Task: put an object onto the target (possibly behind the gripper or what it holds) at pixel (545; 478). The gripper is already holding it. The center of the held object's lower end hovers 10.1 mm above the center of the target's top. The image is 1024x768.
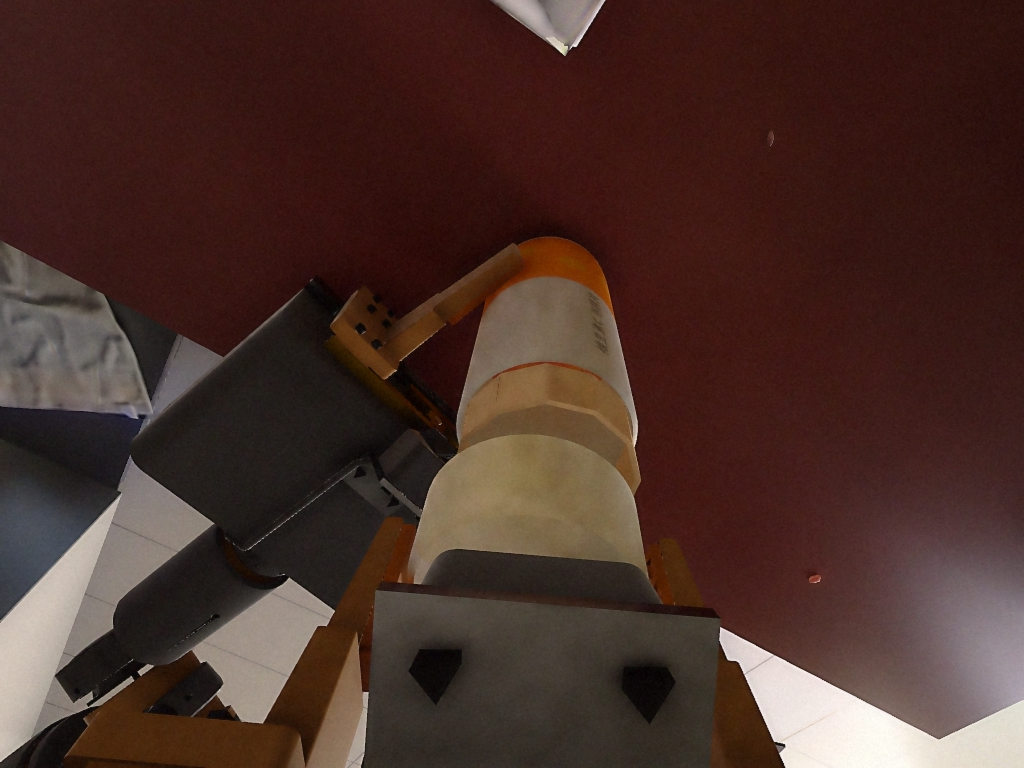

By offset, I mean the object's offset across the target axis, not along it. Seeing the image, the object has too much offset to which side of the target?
The left
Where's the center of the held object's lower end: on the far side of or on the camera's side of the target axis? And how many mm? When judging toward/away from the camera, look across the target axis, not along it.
Far side, 4.6 mm
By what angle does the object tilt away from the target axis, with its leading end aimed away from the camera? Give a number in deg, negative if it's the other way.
1
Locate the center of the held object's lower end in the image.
(529, 520)
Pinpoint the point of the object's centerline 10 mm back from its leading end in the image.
(528, 551)
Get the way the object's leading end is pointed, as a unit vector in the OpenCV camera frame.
[0.06, -0.50, 0.86]
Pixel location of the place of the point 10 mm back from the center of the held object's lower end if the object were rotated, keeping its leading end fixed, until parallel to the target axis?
(528, 551)
